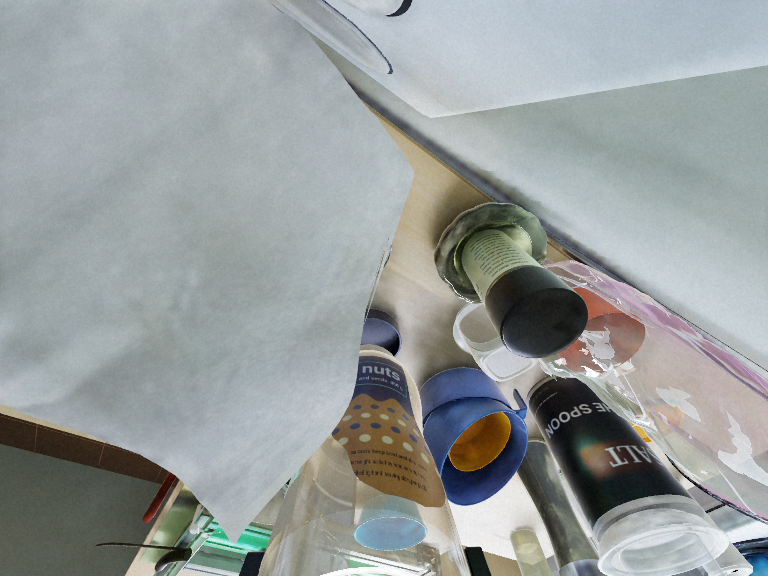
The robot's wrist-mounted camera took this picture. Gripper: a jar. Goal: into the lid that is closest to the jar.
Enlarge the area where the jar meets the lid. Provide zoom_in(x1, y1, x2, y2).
zoom_in(140, 136, 580, 576)
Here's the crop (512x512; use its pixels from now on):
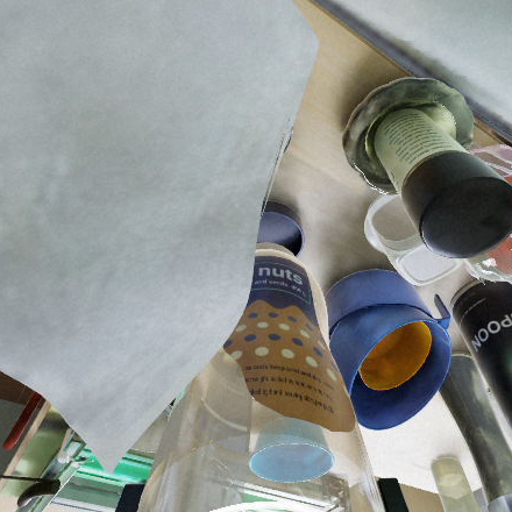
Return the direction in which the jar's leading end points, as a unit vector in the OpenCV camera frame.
[-0.04, -0.15, 0.99]
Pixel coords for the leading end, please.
(265, 276)
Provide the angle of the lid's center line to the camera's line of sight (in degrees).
40
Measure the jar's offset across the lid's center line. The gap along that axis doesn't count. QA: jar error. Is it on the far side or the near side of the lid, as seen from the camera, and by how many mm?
Far side, 15.7 mm
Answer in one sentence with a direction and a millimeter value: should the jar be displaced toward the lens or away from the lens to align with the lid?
It should be displaced 15.7 mm toward the lens.
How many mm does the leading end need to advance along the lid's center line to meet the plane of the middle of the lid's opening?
26.5 mm
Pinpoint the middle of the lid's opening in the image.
(267, 241)
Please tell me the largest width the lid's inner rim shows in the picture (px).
70
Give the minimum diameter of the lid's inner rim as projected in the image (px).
55
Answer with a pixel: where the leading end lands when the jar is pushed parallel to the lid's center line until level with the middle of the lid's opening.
(266, 255)
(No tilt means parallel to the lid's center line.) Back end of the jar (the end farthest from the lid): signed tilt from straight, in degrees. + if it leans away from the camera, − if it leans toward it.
-20°
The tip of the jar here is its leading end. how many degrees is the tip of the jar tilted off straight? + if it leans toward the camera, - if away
-20°
